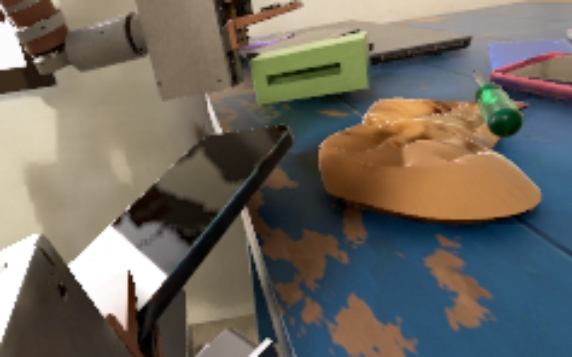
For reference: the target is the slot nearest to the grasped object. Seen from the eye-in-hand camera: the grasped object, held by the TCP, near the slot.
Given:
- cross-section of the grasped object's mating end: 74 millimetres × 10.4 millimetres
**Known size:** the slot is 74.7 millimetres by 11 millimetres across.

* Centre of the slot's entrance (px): (302, 74)
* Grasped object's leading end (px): (248, 136)
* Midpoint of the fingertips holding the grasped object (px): (115, 304)
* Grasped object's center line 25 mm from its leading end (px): (230, 156)
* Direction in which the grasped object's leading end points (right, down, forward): [0.54, -0.59, 0.61]
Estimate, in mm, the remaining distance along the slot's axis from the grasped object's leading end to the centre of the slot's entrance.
Hard to tell at this size: roughly 148 to 195 mm. A closer look would settle it.
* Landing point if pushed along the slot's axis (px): (302, 75)
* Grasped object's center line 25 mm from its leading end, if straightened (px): (236, 149)
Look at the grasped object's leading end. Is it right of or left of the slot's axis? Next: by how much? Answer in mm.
Can't tell exactly from this view: somewhere between 8.0 mm left and 3.0 mm right. I'd look again from closer, or from another side.
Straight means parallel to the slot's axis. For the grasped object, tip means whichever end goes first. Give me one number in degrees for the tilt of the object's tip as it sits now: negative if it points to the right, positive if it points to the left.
-10°
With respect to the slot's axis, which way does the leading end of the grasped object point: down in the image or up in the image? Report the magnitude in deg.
13 degrees up
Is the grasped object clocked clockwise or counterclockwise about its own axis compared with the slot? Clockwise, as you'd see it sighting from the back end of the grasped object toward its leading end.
Counterclockwise
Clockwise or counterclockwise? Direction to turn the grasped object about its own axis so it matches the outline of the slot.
Clockwise
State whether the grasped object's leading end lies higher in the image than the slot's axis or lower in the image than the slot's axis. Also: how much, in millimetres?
Unclear from this view: somewhere between 6.0 mm higher and 5.0 mm lower. A closer look or another angle would help.
